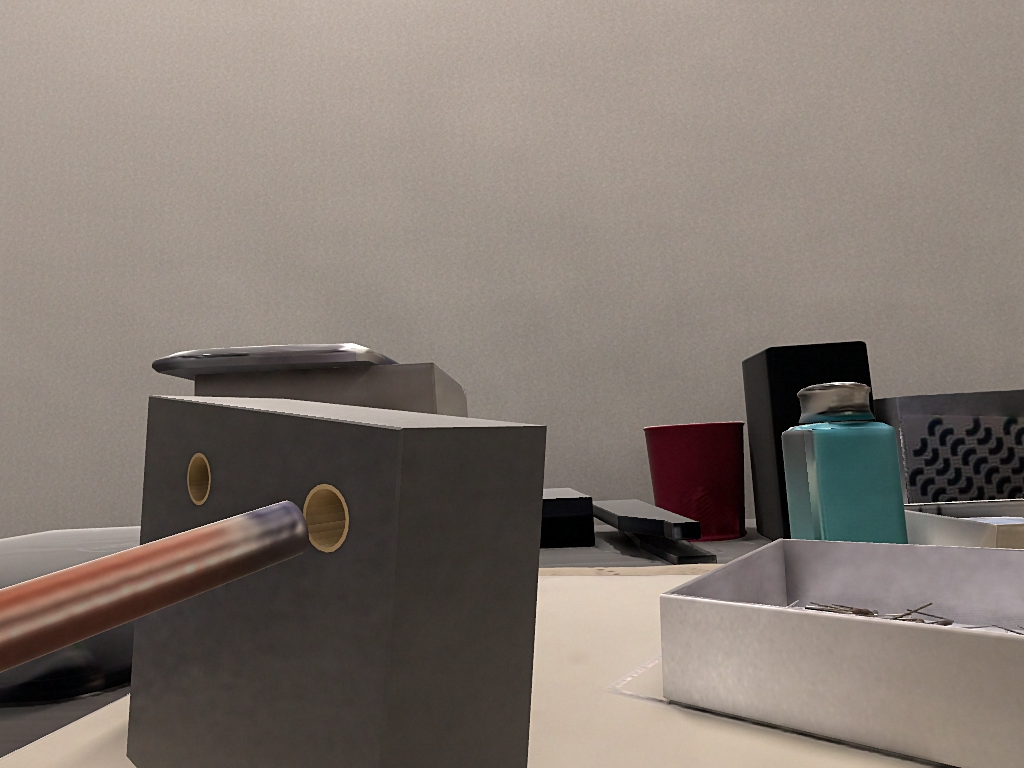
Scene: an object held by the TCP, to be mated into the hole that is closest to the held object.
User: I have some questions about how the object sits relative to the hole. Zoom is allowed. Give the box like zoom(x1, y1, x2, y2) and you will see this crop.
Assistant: zoom(0, 238, 530, 768)
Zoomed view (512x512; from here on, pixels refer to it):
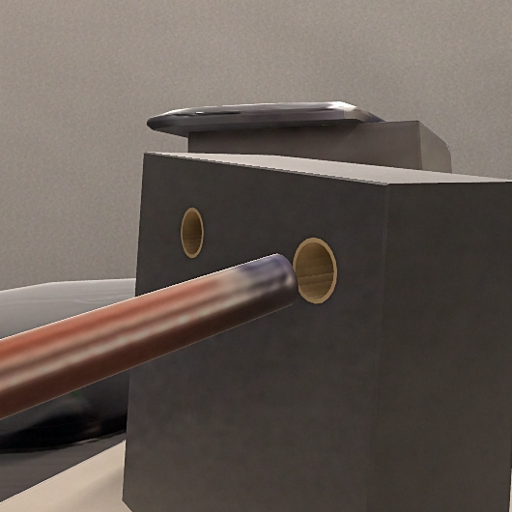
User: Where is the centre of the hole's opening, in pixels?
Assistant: (313, 270)
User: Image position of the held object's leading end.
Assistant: (282, 279)
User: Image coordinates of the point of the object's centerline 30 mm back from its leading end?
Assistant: (63, 356)
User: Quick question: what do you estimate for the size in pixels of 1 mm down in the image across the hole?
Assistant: 5.8
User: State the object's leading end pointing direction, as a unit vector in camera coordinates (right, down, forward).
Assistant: [0.62, -0.14, 0.77]
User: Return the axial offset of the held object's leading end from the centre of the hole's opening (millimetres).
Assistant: 8.0 mm
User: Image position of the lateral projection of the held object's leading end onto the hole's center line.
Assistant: (271, 276)
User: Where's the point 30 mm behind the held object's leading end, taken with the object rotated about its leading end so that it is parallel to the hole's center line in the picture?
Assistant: (60, 312)
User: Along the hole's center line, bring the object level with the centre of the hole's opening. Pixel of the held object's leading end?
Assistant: (324, 273)
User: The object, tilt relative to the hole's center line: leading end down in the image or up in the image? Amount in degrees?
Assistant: up, 10°
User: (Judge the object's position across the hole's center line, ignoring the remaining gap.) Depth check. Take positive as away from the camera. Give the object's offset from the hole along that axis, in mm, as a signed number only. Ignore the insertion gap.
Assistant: -3.2
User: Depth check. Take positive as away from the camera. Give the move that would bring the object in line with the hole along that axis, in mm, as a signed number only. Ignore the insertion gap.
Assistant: +3.2
